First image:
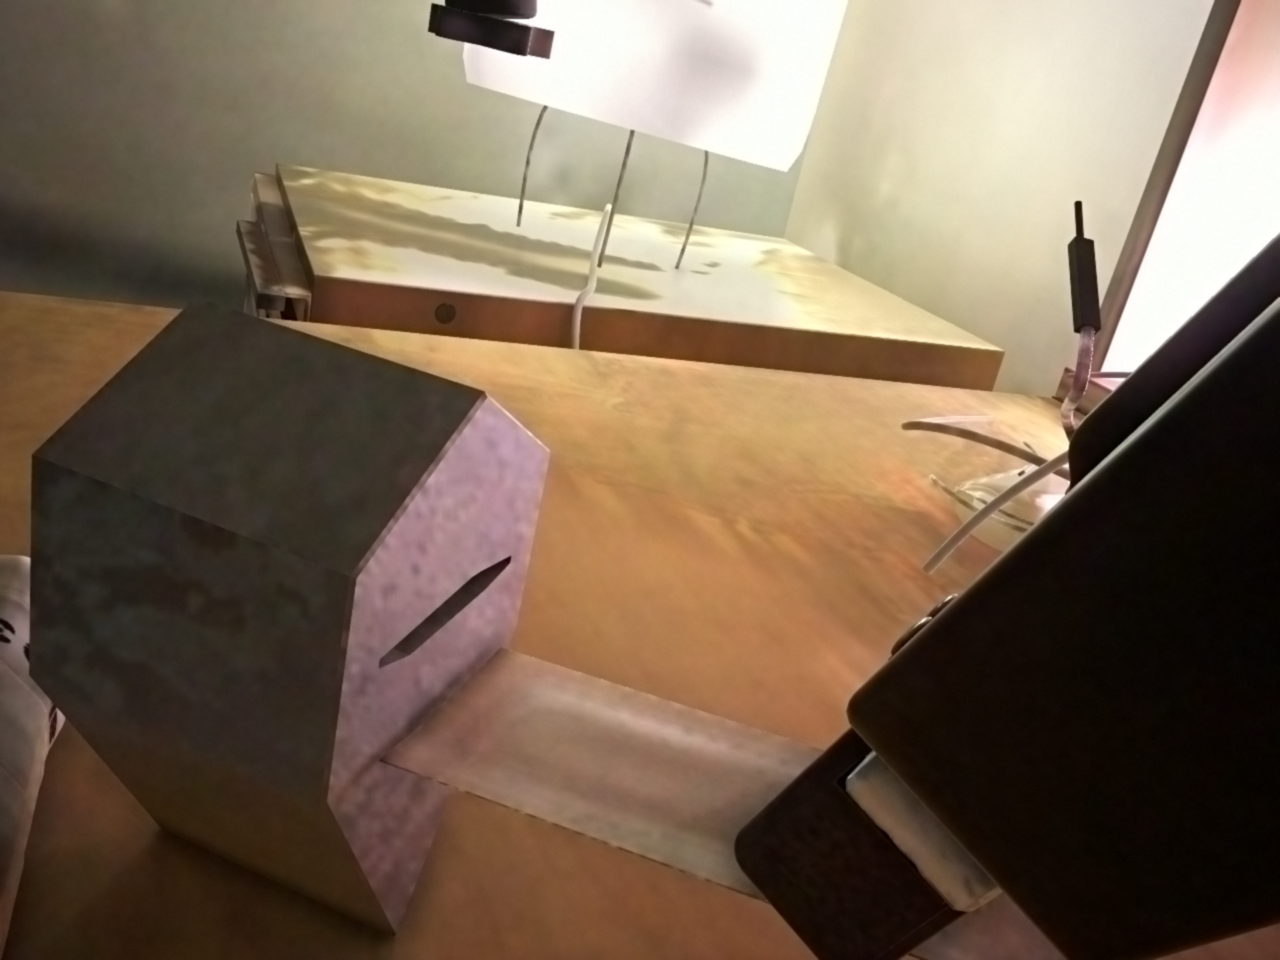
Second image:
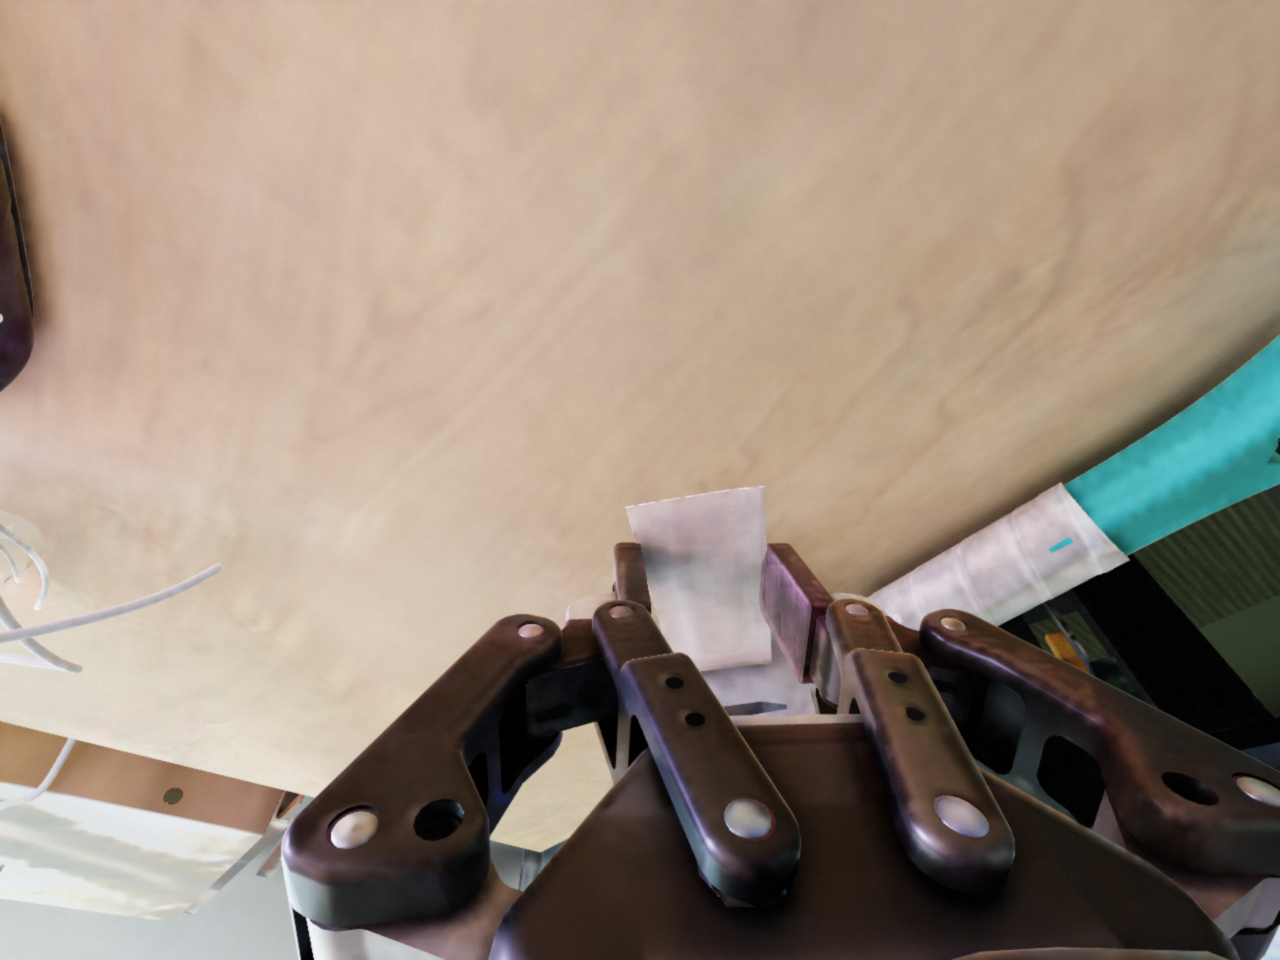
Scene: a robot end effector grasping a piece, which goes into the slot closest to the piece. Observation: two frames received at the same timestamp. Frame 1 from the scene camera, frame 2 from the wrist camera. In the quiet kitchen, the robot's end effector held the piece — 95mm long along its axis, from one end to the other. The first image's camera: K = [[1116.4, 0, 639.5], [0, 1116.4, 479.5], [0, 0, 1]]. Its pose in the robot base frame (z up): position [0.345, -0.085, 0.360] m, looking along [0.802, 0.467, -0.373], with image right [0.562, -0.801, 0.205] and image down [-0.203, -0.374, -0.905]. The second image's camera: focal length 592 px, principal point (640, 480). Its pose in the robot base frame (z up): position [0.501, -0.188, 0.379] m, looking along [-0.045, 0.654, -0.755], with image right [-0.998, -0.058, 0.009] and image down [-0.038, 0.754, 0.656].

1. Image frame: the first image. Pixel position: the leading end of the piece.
(445, 700)

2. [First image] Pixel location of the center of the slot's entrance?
(452, 606)

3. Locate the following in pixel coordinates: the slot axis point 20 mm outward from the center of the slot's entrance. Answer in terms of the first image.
(575, 653)

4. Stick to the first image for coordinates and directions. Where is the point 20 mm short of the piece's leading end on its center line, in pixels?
(564, 741)

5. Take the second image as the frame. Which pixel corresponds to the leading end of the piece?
(722, 668)

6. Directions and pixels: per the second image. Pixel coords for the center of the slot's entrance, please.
(730, 712)

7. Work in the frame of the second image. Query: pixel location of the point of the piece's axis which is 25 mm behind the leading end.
(717, 634)

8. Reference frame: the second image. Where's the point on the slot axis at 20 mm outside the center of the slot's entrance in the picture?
(723, 682)

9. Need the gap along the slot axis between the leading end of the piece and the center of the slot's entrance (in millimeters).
1.2

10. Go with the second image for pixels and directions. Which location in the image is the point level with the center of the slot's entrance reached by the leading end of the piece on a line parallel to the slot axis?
(723, 670)

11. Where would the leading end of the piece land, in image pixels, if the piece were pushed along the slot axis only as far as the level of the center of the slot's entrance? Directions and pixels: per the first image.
(438, 697)

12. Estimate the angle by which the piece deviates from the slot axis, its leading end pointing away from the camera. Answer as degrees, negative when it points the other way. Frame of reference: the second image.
4.9

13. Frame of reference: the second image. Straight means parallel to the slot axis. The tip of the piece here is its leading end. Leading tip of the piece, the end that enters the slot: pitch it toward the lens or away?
Toward the lens

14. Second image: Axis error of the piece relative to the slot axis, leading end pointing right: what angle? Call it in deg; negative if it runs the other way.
-1.2

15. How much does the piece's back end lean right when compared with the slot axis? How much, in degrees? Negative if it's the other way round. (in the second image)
1.2

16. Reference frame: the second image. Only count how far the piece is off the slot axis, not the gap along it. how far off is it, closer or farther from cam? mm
farther, 16.4 mm

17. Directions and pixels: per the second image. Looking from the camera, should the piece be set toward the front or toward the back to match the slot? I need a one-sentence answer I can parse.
It should be set toward the front.
